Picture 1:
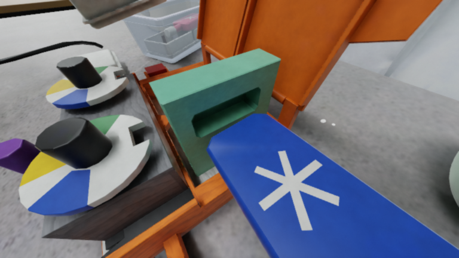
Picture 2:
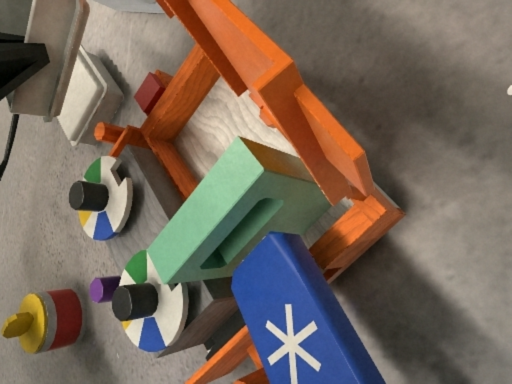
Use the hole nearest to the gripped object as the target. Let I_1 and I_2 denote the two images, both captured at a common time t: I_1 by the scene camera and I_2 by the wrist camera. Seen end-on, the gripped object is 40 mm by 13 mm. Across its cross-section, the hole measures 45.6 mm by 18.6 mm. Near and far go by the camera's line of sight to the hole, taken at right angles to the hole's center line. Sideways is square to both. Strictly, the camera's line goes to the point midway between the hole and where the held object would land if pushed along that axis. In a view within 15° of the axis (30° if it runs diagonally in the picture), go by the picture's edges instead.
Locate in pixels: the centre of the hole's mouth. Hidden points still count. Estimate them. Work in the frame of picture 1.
(229, 112)
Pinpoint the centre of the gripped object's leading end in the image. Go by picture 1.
(234, 130)
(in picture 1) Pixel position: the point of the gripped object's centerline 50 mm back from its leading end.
(307, 208)
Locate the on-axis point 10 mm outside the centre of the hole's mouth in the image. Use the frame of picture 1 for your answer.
(240, 122)
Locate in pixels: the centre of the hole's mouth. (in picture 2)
(241, 235)
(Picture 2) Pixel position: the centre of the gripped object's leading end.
(258, 251)
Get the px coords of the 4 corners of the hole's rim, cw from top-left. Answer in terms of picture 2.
(262, 196), (286, 200), (224, 267), (196, 269)
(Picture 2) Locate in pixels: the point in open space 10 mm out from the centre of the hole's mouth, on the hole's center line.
(253, 253)
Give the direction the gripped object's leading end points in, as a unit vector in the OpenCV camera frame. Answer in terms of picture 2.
[-0.39, -0.72, 0.57]
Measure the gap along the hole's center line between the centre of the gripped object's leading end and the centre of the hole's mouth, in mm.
8 mm
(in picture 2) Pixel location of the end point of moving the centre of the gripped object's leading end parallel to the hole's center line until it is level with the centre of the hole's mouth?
(249, 238)
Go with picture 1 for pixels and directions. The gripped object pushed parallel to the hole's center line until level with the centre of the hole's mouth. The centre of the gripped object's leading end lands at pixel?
(227, 122)
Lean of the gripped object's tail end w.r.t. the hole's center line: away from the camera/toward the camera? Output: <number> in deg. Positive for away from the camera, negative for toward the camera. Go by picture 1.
-9.5
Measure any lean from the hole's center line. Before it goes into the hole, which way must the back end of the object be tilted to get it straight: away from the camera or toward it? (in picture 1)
The back end must be tilted 9.5° away from the camera.
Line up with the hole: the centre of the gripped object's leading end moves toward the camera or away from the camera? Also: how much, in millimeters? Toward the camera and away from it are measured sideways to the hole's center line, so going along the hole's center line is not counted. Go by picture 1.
toward, 6 mm
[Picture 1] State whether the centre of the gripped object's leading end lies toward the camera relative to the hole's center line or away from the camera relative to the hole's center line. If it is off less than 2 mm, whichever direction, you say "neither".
away
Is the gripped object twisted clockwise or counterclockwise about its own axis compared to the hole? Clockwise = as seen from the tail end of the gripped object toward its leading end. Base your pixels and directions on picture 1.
counterclockwise
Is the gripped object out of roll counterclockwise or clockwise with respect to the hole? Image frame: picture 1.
counterclockwise
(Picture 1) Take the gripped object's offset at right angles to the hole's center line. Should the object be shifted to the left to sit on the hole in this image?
No
